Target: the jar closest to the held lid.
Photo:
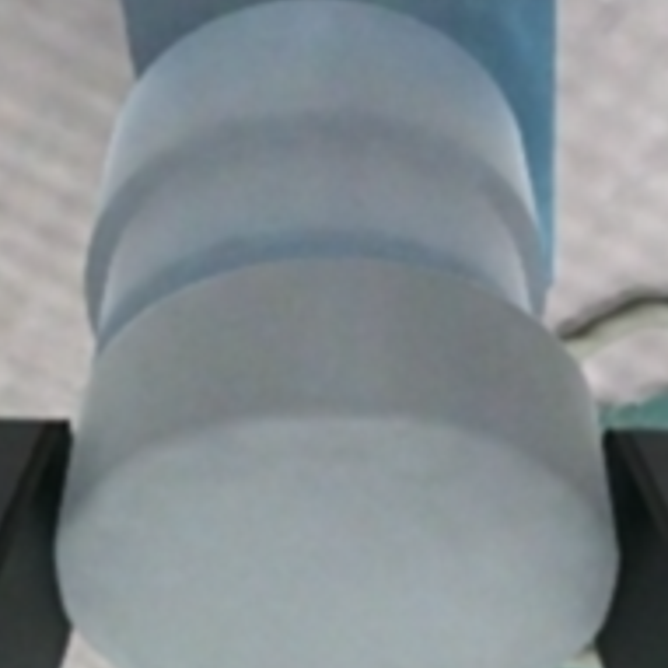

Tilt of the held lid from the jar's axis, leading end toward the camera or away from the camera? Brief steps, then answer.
Leading end at [337, 434]
10 mm back along its center line: [336, 519]
If it were straight, that would be at [339, 510]
The difference has a component of 9.3 px away from the camera
At about 7.42 px/mm, that's 9.3 / 7.42 = 1.3 mm
Its back end leans asin(1.3 / 10) = 7° that way, so its leading end points toward the camera
Answer: toward
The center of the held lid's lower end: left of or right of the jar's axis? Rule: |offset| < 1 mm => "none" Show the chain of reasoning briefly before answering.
Leading end at [337, 434], jar at [316, 405]
Gap along the axis ≈ 3.3 mm
Pushed straight on, it lands at [337, 411]
Its miss has a component of 21.2 px right
Scale that way ≈ 10.0 px/mm
Offset = 21.2 / 10.0 = 2.1 mm
Answer: right
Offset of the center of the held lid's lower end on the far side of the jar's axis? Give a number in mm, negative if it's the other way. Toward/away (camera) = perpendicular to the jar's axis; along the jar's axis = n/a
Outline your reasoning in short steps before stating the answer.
Leading end at [337, 434], jar at [316, 405]
Gap along the axis ≈ 3.3 mm
Pushed straight on, it lands at [337, 411]
Its miss has a component of 6.3 px away from the camera
Scale that way ≈ 7.33 px/mm
Offset = 6.3 / 7.33 = 0.9 mm
Answer: +0.9
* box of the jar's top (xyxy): [92, 225, 539, 555]
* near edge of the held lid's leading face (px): [337, 251]
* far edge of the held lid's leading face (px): [338, 578]
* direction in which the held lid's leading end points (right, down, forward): [0.01, -0.68, 0.73]
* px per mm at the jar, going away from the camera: 7.4
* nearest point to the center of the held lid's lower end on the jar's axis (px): [316, 428]
